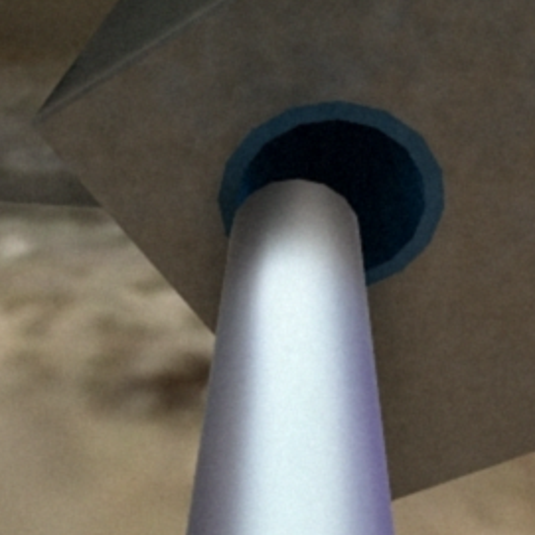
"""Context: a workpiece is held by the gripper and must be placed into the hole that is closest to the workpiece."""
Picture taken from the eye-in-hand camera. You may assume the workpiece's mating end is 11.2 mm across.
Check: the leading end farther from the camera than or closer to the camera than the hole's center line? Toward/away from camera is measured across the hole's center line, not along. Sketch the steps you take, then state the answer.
Leading end at x=295, y=234, hole at x=330, y=204
Gap along the axis ≈ 1.3 mm
Pushed straight in, it lands at x=295, y=226
Its miss has a component of 20.4 px farther from the camera
Scale that way ≈ 9.39 px/mm
Offset = 20.4 / 9.39 = 2.2 mm
Answer: farther
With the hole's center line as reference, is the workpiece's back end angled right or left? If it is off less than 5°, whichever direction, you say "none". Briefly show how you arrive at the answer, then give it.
Leading end at x=295, y=234
20 mm back along its center line: x=292, y=411
If it were straight, that would be at x=295, y=411
The difference has a component of 2.5 px left
At about 15.47 px/mm, that's 2.5 / 15.47 = 0.2 mm
Its back end leans asin(0.2 / 20) = 1° that way, so its leading end points right
Answer: none
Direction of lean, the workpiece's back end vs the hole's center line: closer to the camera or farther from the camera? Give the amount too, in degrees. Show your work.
Leading end at x=295, y=234
20 mm back along its center line: x=292, y=411
If it were straight, that would be at x=295, y=411
The difference has a component of 0.5 px farther from the camera
At about 10.81 px/mm, that's 0.5 / 10.81 = 0.0 mm
Its back end leans asin(0.0 / 20) = 0° that way
Answer: 0°
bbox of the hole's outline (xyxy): [236, 119, 425, 278]
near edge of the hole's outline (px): x=328, y=118
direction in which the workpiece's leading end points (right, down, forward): [0.05, -0.52, 0.86]
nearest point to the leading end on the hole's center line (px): x=331, y=212
